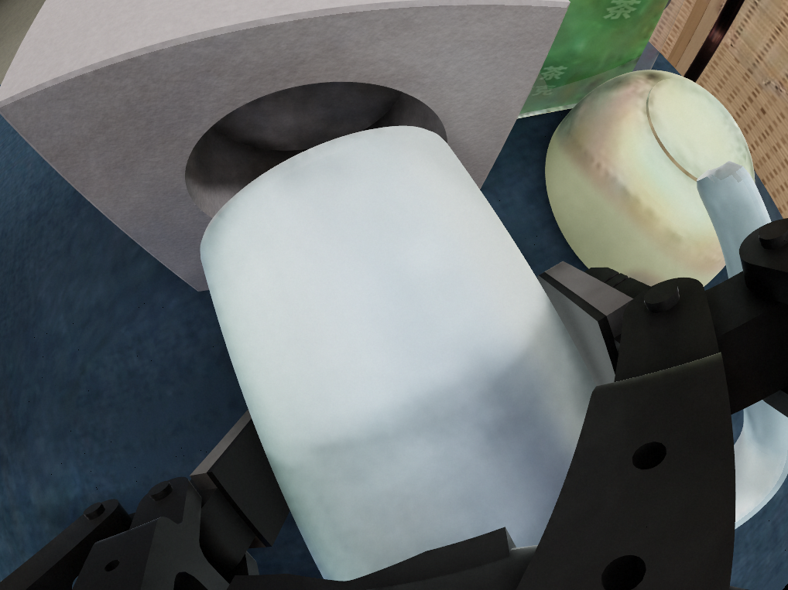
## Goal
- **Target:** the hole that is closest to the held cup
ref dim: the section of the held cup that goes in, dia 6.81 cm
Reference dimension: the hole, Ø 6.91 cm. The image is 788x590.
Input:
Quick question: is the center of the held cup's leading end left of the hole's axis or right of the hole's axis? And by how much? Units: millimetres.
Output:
0 mm

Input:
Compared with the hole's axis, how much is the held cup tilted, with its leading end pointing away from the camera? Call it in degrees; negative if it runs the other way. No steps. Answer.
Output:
-9

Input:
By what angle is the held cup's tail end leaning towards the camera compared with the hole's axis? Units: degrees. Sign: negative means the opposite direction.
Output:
-9

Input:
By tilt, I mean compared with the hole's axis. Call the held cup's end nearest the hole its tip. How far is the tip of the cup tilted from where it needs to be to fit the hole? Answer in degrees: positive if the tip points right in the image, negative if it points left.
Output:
-14°

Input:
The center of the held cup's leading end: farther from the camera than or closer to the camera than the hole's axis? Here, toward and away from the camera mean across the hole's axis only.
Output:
closer

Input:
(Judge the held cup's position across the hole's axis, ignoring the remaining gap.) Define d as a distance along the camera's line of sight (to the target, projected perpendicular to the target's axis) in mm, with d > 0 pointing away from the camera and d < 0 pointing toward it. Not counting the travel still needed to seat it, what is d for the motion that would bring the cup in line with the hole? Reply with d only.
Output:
5
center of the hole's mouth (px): (319, 178)
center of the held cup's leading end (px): (323, 200)
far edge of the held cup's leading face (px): (326, 234)
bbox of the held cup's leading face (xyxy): [199, 120, 435, 257]
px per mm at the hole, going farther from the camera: 2.0
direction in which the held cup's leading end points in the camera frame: [-0.42, -0.87, 0.27]
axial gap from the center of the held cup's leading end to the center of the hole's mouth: 10 mm
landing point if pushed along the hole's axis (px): (317, 167)
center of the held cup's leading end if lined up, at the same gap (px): (325, 210)
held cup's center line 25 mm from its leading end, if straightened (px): (342, 301)
